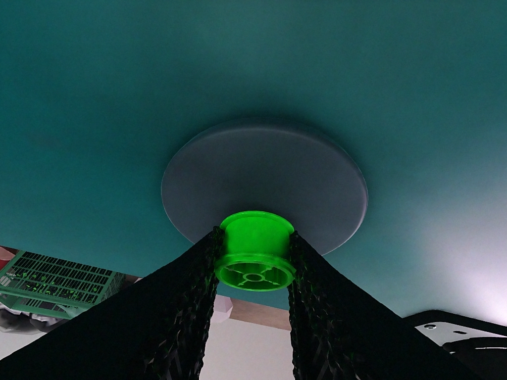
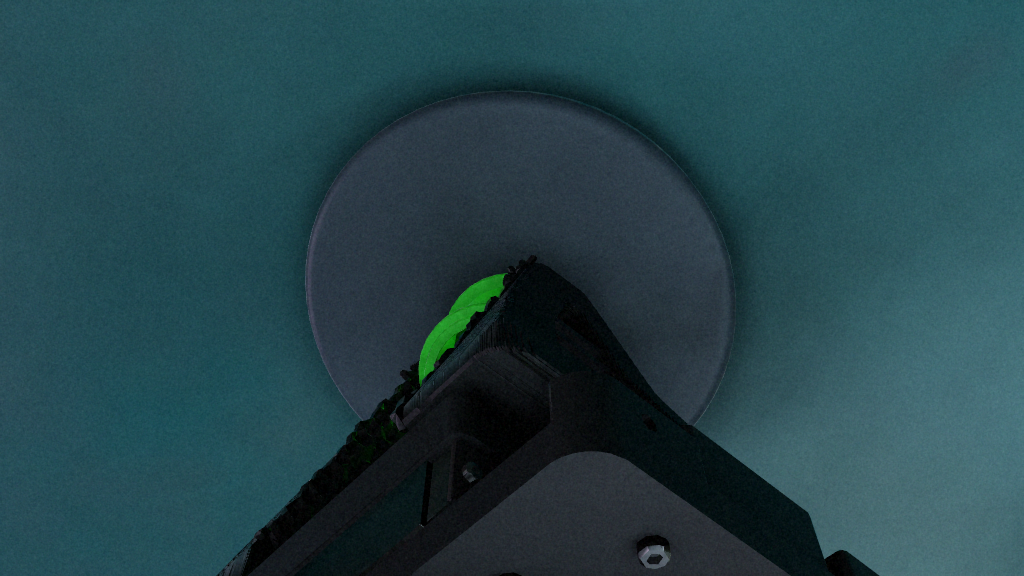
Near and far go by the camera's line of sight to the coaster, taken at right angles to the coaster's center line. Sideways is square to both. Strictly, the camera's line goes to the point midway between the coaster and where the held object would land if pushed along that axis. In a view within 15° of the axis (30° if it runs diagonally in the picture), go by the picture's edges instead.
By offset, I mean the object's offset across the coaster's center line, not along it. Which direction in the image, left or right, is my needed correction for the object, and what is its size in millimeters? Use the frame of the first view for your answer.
Right, 1.3 mm

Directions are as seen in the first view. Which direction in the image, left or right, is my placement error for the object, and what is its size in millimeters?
Left, 1.3 mm

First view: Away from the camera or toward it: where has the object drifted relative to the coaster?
Toward it

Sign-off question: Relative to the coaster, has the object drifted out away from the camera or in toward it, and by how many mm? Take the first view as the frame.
In toward the camera, 4.5 mm

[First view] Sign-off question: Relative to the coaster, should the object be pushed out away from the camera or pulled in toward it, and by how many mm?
Out away from the camera, 4.5 mm

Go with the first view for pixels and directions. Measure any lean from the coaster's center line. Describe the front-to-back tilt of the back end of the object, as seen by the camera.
Leaning away from the camera

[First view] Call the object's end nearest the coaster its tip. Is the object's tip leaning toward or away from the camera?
It's leaning toward the camera.

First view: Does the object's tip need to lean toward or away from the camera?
It needs to lean away from the camera.
